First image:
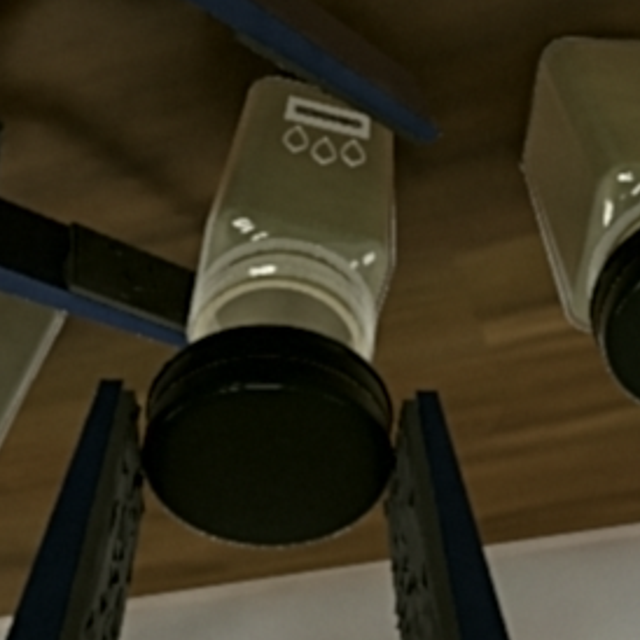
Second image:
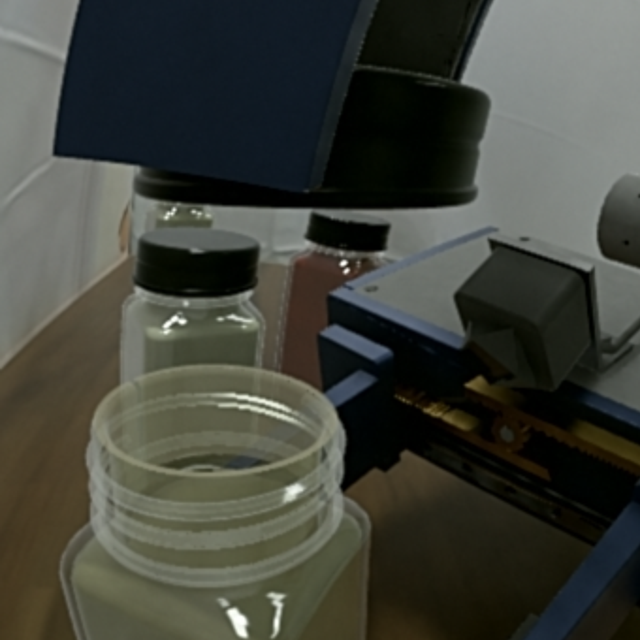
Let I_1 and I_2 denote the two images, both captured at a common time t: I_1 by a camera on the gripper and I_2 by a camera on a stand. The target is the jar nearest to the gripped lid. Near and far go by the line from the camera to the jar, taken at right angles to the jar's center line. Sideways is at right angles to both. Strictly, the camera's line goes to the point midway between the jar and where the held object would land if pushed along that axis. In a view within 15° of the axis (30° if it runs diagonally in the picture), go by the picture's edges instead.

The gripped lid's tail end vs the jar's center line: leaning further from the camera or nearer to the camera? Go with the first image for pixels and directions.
Further
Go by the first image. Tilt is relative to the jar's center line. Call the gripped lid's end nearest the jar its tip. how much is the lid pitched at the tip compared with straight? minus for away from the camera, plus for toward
+4.7°
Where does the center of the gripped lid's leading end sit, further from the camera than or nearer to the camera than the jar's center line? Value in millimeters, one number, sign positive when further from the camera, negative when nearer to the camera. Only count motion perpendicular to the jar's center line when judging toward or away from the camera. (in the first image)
-9.1
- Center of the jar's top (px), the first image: (278, 355)
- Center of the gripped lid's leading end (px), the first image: (270, 417)
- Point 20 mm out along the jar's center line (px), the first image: (268, 419)
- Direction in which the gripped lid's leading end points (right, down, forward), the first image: [0.00, -0.67, 0.74]
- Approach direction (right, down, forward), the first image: [0.06, -0.60, 0.80]
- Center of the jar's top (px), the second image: (215, 410)
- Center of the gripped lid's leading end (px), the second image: (305, 184)
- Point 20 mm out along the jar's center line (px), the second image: (228, 257)
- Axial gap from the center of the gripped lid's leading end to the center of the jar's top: 30.1 mm
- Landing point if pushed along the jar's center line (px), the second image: (271, 426)
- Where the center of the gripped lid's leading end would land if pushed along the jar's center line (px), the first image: (285, 318)
